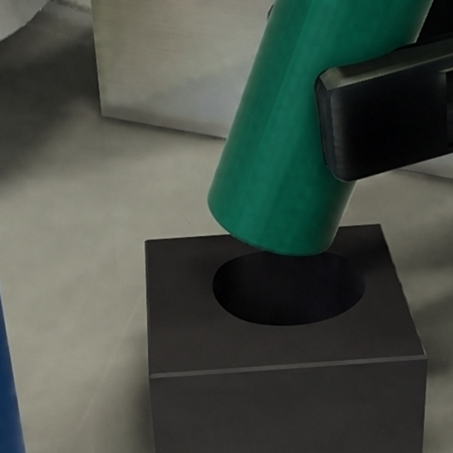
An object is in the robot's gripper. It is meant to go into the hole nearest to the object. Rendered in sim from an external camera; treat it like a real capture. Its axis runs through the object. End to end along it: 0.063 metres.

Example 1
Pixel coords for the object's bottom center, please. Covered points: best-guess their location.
(267, 221)
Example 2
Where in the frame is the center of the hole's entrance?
(287, 284)
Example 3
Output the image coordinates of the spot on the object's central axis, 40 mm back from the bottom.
(337, 37)
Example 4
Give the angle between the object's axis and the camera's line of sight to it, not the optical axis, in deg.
65°
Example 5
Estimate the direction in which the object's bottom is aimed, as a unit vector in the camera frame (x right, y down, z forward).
[-0.30, 0.77, 0.56]
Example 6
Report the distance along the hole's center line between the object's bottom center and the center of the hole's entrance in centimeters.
1.58 cm
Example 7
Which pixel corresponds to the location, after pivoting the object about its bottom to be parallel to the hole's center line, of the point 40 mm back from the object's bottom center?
(263, 27)
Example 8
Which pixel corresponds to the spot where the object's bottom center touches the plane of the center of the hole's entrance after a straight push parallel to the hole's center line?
(269, 288)
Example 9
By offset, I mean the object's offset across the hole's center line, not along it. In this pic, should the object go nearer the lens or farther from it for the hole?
Farther
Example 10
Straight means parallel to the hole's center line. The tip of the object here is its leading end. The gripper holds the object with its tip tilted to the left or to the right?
The tip is tilted to the left.
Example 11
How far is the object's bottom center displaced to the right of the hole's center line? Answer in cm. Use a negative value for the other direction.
-0.38
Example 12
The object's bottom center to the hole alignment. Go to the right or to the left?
right
